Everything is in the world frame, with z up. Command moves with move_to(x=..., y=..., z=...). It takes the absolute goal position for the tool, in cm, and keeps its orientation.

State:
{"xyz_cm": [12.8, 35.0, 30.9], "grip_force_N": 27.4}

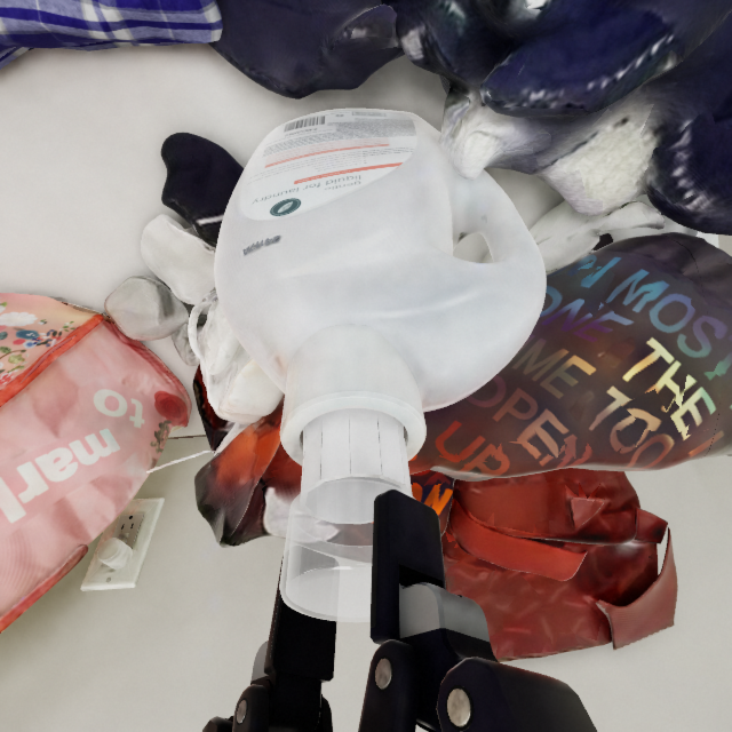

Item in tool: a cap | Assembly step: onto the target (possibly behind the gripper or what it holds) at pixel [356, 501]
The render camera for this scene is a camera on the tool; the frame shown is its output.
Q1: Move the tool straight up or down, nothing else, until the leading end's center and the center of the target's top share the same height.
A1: move_to(x=12.8, y=35.0, z=30.4)

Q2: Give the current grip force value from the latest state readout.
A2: 27.4 N

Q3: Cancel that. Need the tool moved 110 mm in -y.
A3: move_to(x=12.8, y=24.0, z=30.9)
